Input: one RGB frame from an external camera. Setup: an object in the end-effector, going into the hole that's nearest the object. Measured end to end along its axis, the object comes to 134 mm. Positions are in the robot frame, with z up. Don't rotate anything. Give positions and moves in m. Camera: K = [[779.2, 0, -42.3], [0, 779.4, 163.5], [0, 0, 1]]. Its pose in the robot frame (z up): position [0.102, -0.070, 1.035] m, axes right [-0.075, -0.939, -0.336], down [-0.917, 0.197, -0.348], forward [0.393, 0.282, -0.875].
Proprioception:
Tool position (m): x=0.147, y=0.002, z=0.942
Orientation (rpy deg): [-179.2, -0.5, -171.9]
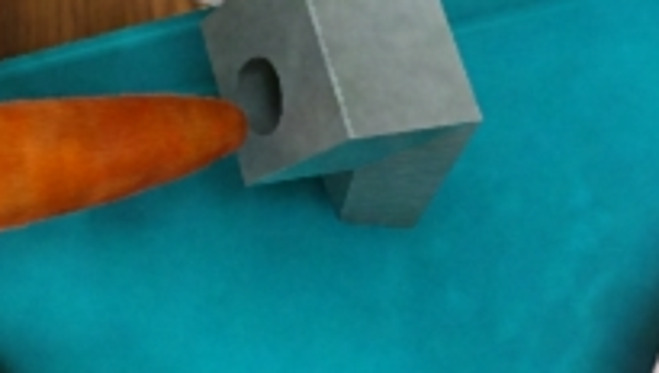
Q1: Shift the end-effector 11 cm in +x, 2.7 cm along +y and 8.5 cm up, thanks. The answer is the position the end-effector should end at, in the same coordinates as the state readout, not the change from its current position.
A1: x=0.257, y=0.029, z=1.027

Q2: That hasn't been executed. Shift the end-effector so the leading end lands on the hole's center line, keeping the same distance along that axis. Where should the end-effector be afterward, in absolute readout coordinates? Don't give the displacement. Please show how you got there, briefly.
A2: Now at x=0.147, y=0.002, z=0.942
Move by x=0.003, y=-0.002, z=0.004
x: 0.147 + 0.003 = 0.150
y: 0.002 - 0.002 = 0.000
z: 0.942 + 0.004 = 0.946
Final answer: x=0.150, y=0.000, z=0.946
